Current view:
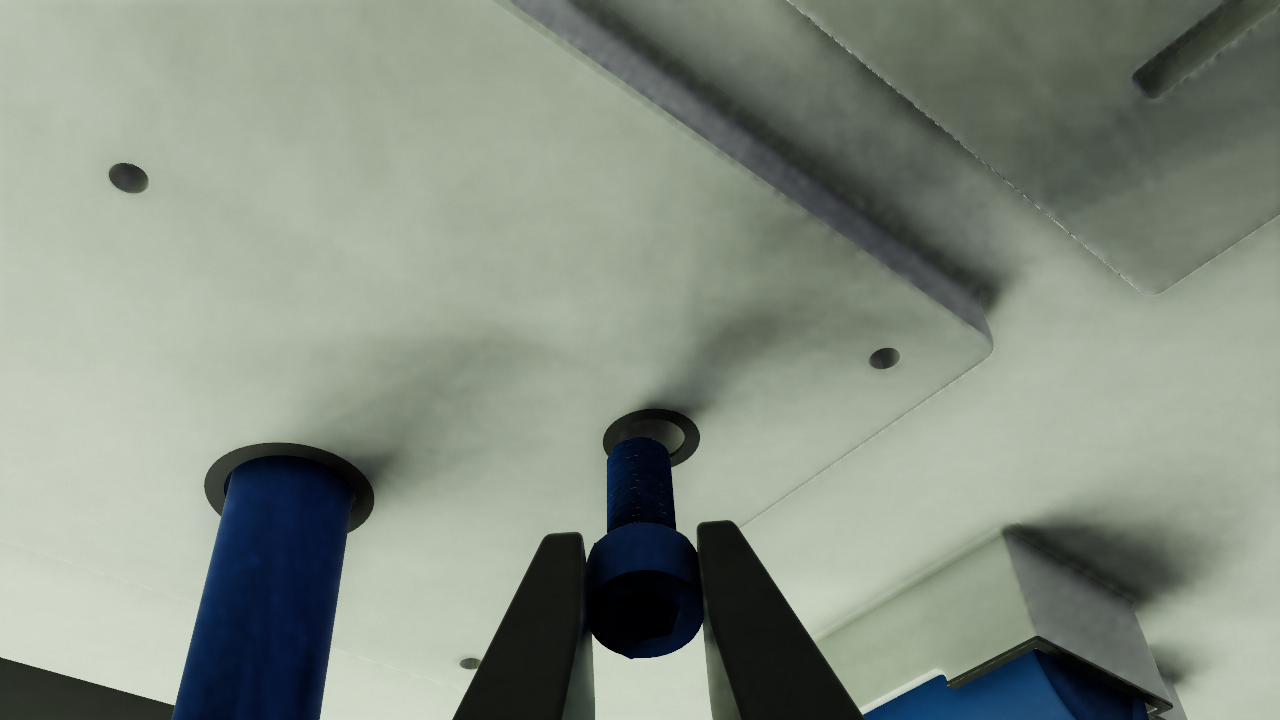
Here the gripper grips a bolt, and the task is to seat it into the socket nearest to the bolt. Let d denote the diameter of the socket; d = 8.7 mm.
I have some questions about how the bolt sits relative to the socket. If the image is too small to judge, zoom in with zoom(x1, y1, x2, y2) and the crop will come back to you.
zoom(420, 360, 780, 720)
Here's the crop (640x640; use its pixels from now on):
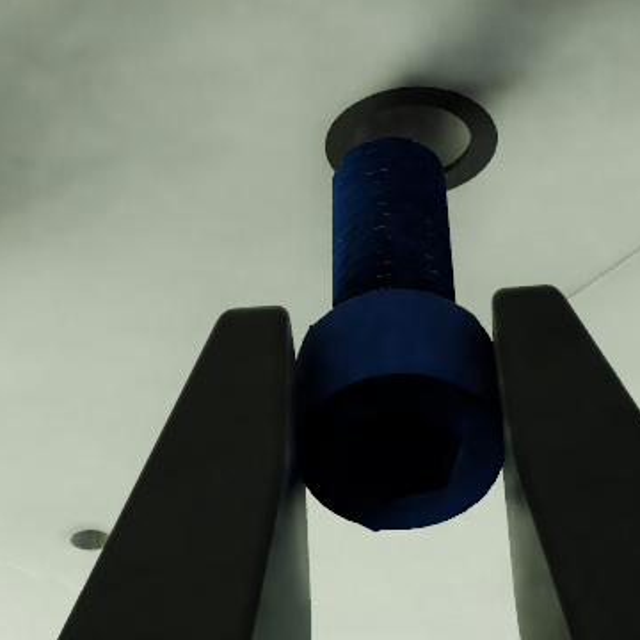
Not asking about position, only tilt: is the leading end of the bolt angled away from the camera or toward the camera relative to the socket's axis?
away
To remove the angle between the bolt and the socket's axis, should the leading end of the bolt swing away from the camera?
no
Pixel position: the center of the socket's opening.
x=411, y=144
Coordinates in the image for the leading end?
x=388, y=179
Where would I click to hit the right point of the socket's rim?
x=471, y=139
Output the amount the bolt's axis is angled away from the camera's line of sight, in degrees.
35°
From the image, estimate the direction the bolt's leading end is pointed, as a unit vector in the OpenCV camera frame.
[-0.03, -0.50, 0.87]
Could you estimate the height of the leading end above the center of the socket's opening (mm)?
4.8 mm
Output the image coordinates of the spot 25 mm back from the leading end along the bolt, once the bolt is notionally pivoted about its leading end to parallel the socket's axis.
x=410, y=490
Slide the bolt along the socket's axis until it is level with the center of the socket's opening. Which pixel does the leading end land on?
x=385, y=127
